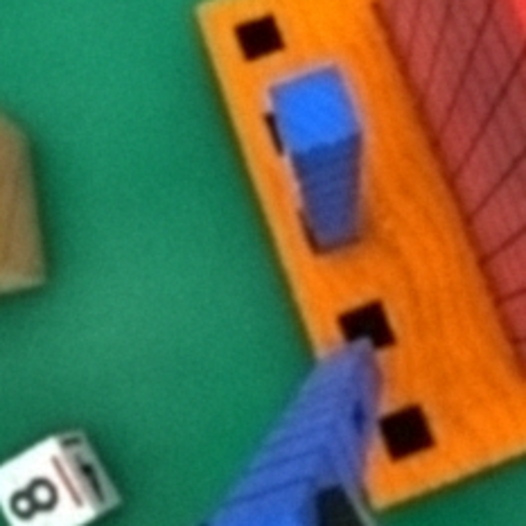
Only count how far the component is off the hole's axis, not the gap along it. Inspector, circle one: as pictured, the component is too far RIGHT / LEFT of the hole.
Left
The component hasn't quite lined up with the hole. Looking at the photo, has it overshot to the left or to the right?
It has overshot to the left.
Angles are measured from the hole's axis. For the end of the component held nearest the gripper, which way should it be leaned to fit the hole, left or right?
right
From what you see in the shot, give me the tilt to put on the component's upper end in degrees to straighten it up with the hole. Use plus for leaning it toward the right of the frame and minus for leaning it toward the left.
4.9°
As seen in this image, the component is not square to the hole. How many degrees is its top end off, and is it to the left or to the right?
4.9 degrees, to the left
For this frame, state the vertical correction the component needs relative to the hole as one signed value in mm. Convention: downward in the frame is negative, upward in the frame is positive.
+11.8 mm
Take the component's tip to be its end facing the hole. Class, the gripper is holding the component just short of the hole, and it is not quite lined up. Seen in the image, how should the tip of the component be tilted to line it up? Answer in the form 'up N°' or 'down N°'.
down 10.7°
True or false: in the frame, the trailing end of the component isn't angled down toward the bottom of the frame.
False
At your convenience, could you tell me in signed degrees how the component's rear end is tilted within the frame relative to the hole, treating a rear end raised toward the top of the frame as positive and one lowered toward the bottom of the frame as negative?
-10.7°
